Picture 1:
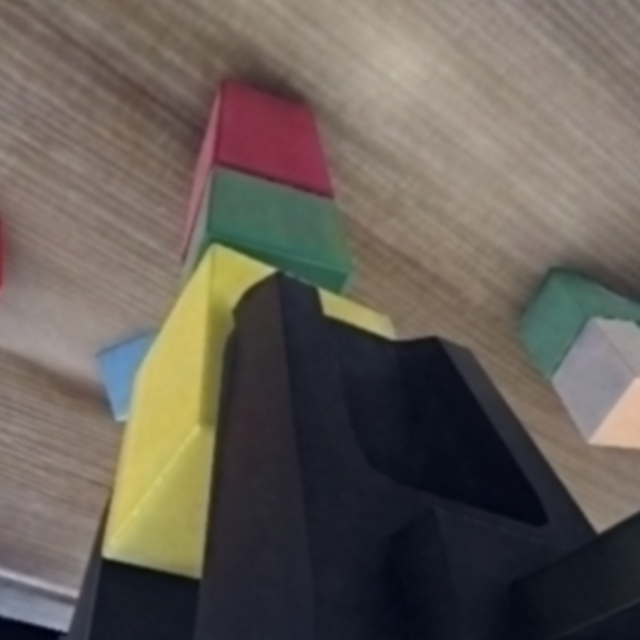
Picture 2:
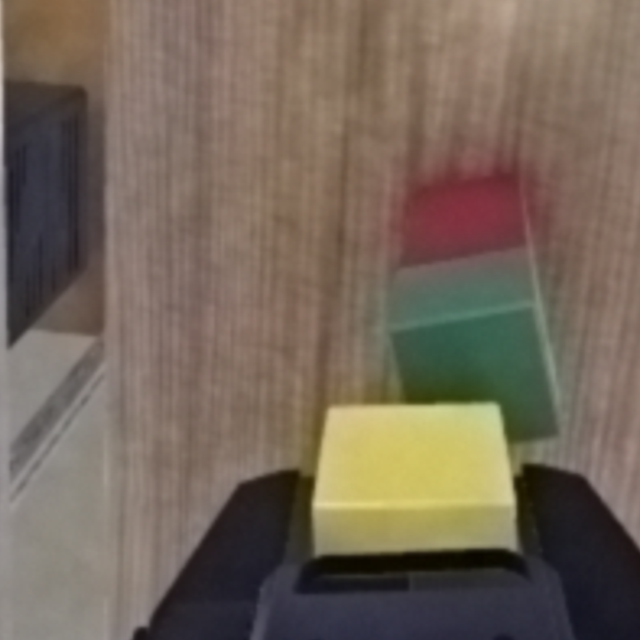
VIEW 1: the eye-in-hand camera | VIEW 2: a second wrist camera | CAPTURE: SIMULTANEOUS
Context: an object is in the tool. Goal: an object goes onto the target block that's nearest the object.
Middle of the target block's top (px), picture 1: [258, 313]
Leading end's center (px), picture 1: [257, 346]
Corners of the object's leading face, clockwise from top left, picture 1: [212, 239], [391, 316], [291, 426], [134, 373]
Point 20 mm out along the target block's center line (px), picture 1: [260, 383]
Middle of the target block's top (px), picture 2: [474, 384]
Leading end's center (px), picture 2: [415, 481]
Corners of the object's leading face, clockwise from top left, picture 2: [327, 405], [498, 401], [500, 556], [335, 559]
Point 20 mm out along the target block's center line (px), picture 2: [474, 438]
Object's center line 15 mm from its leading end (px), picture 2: [416, 532]
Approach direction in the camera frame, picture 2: [0.08, -0.24, 0.97]
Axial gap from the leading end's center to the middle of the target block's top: 23.9 mm
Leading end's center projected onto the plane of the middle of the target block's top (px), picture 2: [422, 412]
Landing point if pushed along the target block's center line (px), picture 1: [256, 262]
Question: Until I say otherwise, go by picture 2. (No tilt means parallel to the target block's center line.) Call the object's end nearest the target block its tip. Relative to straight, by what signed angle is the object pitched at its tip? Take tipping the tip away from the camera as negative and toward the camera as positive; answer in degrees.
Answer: -2°
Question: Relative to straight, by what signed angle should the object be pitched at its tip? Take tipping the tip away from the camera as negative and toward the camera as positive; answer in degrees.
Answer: +2°
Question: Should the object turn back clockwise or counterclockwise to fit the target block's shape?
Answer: counterclockwise
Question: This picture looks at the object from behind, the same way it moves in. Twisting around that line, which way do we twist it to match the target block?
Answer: Counterclockwise.
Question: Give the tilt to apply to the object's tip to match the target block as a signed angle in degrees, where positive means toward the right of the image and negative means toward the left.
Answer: +4°
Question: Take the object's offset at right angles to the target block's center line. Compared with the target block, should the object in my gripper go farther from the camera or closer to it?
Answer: It should go closer to the camera.
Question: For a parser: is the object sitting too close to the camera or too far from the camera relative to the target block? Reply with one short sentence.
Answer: It is too far from the camera.
